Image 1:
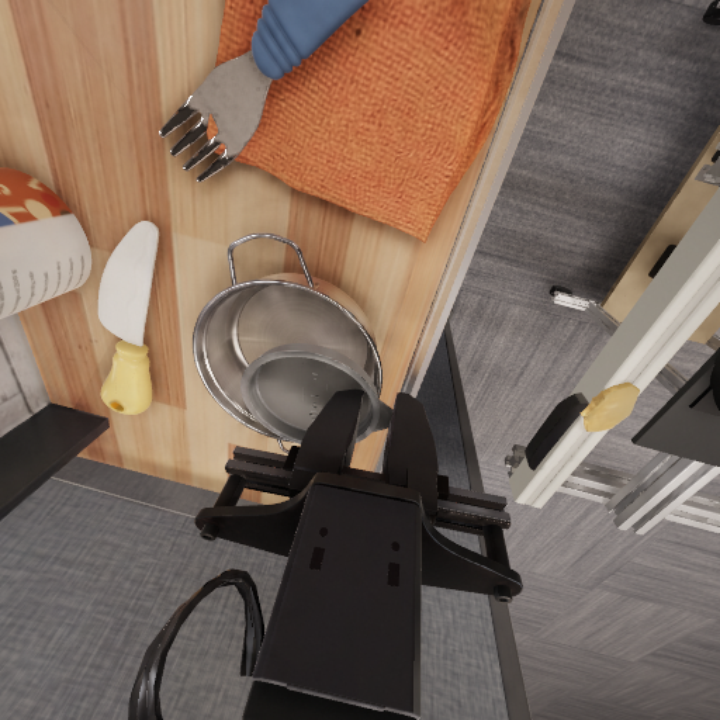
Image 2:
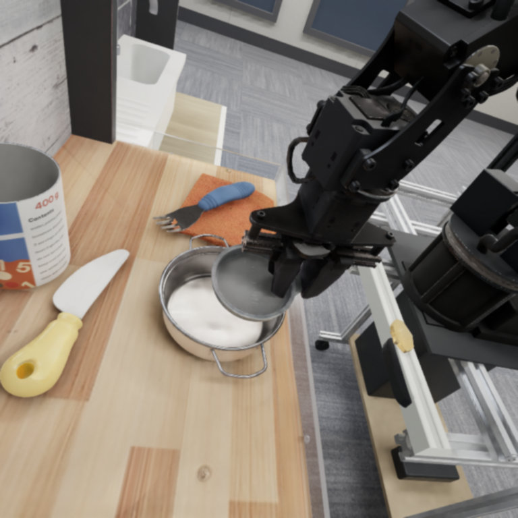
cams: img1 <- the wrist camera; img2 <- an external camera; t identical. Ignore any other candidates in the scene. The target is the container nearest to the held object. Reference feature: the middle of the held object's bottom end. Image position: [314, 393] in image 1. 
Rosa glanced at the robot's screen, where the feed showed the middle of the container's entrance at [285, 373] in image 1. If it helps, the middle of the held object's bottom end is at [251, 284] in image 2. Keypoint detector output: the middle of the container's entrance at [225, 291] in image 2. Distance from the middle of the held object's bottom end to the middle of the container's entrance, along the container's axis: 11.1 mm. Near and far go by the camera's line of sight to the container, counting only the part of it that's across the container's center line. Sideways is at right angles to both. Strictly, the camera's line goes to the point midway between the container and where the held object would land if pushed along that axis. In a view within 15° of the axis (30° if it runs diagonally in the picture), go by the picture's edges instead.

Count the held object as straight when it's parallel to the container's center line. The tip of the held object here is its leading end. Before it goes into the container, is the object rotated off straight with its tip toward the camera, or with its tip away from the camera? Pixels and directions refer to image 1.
It's rotated with its tip toward the camera.
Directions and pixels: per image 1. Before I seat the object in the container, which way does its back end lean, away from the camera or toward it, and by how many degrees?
Away from the camera, by 8 degrees.
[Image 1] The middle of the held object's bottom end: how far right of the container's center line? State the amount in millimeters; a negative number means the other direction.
+17
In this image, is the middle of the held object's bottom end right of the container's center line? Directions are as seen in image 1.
yes
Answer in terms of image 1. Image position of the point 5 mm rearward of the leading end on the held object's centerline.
[311, 401]
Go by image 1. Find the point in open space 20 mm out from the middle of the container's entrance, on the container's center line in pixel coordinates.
[271, 398]
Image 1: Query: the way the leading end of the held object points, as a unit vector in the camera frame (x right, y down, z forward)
[0.15, -0.64, 0.76]
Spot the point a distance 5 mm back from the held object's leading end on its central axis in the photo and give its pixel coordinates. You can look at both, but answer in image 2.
[253, 281]
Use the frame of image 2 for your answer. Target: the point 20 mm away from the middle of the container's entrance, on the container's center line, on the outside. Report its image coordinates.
[232, 274]
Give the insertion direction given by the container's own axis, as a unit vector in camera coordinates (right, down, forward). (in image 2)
[-0.29, 0.67, 0.68]
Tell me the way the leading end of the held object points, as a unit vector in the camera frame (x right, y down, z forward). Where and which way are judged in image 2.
[-0.30, 0.56, 0.77]
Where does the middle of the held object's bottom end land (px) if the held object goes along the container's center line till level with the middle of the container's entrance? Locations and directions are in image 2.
[247, 293]
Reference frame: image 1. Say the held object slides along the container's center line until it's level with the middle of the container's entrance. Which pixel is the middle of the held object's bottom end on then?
[319, 379]
